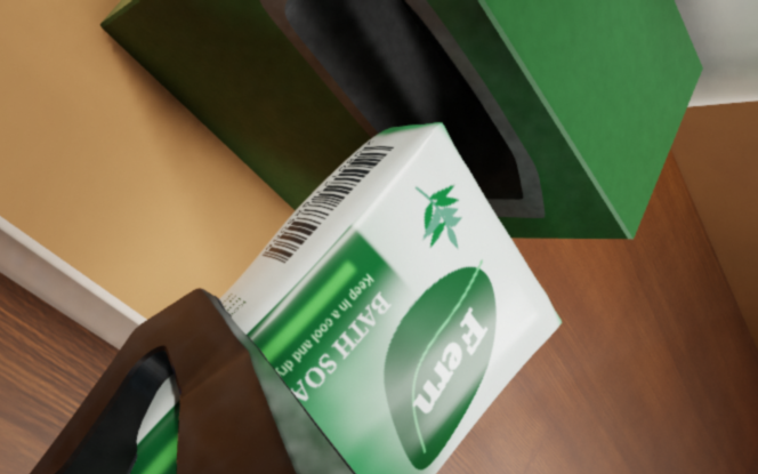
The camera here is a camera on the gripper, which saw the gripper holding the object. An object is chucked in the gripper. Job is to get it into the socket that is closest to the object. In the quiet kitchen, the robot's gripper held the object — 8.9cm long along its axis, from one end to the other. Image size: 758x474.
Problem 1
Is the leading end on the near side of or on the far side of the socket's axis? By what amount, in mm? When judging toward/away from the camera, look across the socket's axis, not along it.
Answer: 14 mm to the far side
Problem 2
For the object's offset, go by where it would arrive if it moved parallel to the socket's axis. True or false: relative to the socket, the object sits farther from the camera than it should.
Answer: True
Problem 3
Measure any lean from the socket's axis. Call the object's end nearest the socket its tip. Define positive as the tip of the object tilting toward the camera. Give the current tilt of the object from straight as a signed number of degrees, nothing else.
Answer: 6.2
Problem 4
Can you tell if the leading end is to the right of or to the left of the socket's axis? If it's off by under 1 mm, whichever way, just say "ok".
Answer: Right
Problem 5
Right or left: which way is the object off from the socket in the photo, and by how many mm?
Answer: Right, 23 mm
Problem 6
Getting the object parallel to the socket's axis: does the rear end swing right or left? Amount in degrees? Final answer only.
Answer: 12.4° right
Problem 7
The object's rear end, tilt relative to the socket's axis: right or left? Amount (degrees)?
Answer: 12.4° left
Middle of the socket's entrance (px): (412, 103)
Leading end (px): (479, 223)
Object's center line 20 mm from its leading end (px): (416, 295)
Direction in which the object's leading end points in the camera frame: [0.65, -0.72, 0.23]
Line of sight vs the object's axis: 67.1°
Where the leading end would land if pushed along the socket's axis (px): (493, 195)
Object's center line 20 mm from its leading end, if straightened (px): (436, 305)
